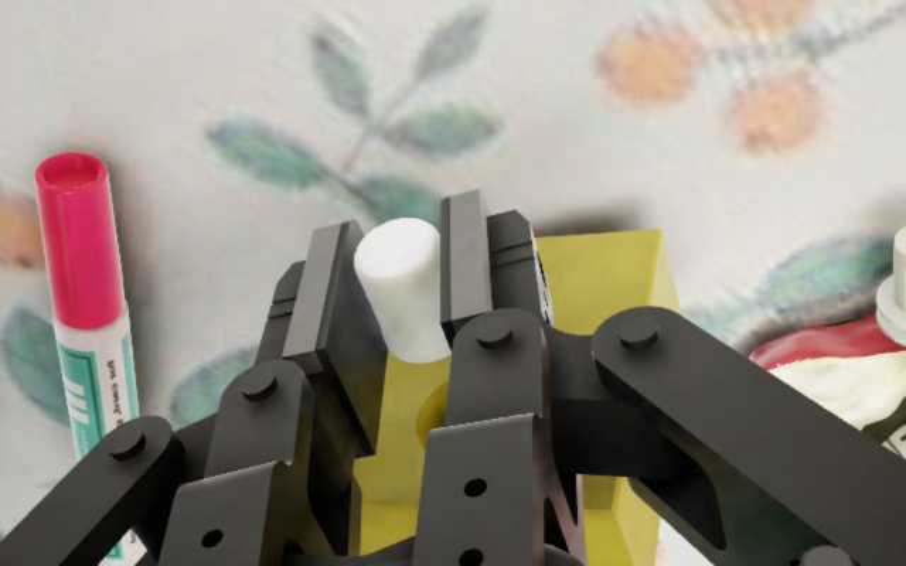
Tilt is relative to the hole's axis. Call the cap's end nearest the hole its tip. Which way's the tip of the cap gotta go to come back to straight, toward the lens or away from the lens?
Toward
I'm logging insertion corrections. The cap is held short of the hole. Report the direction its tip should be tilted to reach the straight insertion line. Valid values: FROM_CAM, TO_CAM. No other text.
TO_CAM
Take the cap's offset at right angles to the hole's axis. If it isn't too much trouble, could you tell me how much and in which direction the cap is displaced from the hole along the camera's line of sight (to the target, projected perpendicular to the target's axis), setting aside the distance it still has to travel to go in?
3.6 mm away from the camera
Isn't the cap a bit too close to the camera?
No
